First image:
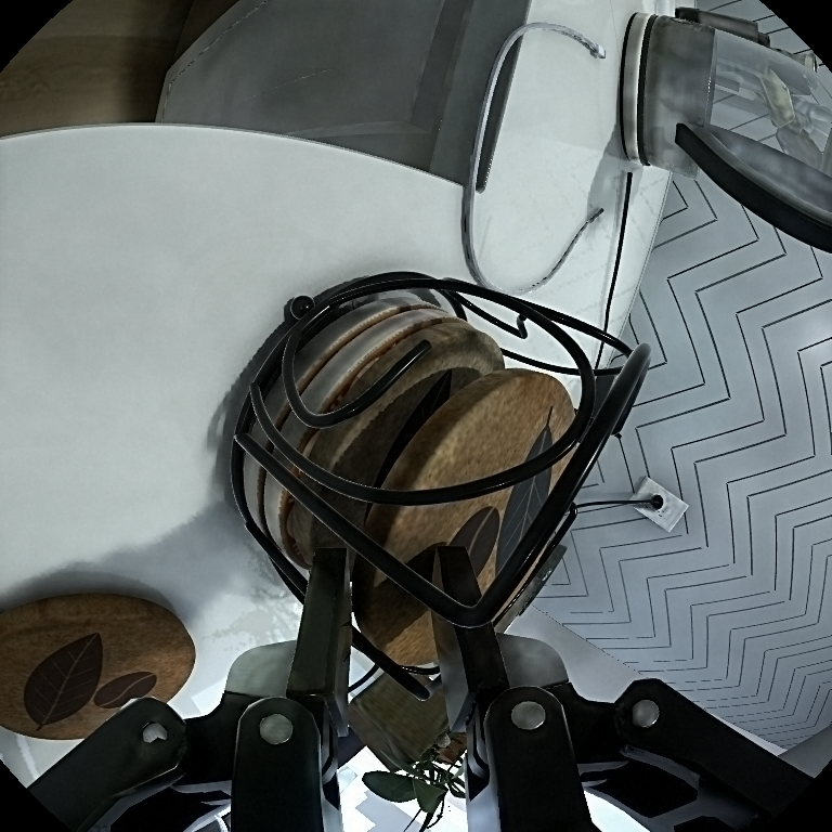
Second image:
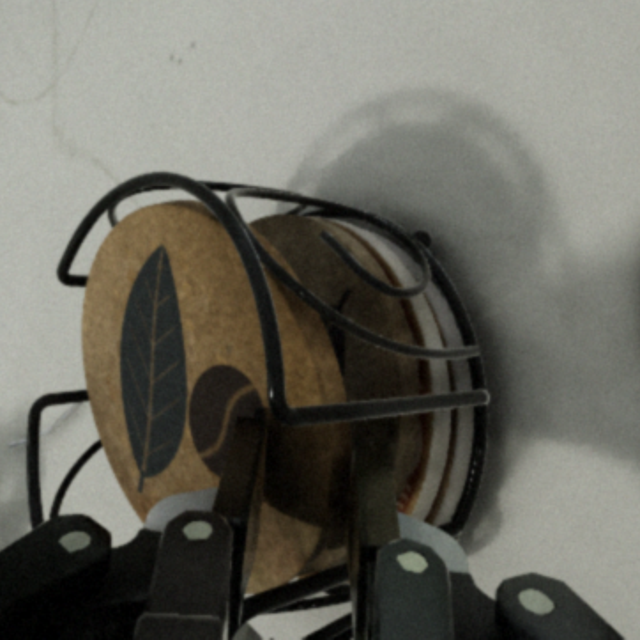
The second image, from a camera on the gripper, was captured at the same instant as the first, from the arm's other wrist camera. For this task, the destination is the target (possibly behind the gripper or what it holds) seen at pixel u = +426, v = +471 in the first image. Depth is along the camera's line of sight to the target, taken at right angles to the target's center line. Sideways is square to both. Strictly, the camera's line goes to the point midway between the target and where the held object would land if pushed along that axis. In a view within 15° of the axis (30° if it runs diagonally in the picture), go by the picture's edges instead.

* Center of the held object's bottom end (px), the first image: (481, 524)
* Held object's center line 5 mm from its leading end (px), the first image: (494, 531)
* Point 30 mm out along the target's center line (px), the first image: (499, 521)
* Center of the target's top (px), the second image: (267, 381)
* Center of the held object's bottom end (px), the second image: (205, 382)
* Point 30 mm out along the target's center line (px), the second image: (184, 385)
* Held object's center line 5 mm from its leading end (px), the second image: (191, 388)
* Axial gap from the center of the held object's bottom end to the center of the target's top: 26.1 mm
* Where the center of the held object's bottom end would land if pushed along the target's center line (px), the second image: (277, 379)
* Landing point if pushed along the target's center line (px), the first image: (418, 480)
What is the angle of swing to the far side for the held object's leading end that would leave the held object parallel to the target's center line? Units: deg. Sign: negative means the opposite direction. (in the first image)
-16
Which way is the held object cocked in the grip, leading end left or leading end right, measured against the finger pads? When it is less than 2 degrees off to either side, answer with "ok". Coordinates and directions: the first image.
Left
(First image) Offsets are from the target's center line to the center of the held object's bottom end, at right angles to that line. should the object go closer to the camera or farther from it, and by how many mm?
farther from the camera, 1.3 mm
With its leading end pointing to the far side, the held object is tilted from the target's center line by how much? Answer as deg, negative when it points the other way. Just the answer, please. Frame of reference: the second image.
2
